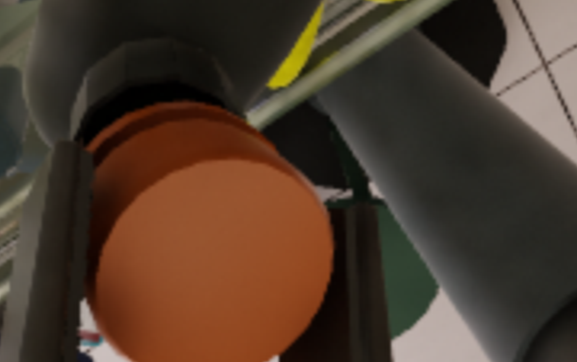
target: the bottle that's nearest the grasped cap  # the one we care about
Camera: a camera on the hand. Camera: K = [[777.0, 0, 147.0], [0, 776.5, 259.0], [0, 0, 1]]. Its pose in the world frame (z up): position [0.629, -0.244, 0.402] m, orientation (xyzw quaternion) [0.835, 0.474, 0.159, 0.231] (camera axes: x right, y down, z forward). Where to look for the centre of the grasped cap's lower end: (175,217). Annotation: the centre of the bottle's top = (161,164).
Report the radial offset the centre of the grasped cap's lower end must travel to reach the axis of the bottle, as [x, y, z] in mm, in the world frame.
[-3.5, 0.3, 0.0]
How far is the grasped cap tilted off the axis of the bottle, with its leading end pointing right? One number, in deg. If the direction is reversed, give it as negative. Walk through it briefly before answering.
Leading end at (175,217)
20 mm back along its center line: (203,257)
If it were straight, that would be at (183,273)
The difference has a component of 21.8 px right
At about 5.77 px/mm, that's 21.8 / 5.77 = 3.8 mm
Its back end leans asin(3.8 / 20) = 11° that way, so its leading end points left
=> -11
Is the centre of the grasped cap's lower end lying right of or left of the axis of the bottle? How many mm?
1.1 mm right
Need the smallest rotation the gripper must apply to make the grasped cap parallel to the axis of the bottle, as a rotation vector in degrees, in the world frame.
[13, 2, 0]
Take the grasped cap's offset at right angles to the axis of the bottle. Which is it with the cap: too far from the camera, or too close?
Too far from the camera, 3.4 mm.
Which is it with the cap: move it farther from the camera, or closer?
Move it closer to the camera, 3.4 mm.
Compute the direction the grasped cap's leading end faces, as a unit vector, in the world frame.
[0.04, -0.22, -0.98]
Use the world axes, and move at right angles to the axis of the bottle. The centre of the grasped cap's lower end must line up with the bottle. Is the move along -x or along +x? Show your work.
Move right ≈ -1.1 mm, along [0.37, 0.93, 0.00]
Move farther from the camera ≈ -3.4 mm, along [0.93, -0.37, 0.00]
x: -1.1 × 0.37 + -3.4 × 0.93 = -3.6 mm
=> -x
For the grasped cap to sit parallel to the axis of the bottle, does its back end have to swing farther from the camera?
Yes
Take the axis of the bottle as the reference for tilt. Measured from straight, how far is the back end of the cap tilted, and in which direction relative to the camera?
7°, toward the camera
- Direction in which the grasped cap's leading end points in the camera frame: [-0.22, -0.40, 0.89]
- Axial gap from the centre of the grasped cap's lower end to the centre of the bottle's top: 17.3 mm
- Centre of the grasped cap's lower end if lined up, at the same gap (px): (167,203)
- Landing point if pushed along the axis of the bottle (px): (168,177)
